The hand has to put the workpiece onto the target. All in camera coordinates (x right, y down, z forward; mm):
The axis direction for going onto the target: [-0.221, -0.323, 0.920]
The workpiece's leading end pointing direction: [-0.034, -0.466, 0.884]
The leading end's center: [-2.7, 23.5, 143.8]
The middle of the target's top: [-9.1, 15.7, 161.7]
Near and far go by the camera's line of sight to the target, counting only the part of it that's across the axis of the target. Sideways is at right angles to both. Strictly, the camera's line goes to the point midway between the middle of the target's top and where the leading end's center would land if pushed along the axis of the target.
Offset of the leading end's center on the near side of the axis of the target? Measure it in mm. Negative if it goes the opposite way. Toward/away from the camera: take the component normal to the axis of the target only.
-2.0
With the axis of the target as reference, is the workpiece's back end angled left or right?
left
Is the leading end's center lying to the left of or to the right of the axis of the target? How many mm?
right, 1.3 mm
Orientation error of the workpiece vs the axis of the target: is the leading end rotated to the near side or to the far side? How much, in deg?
near side, 5 degrees
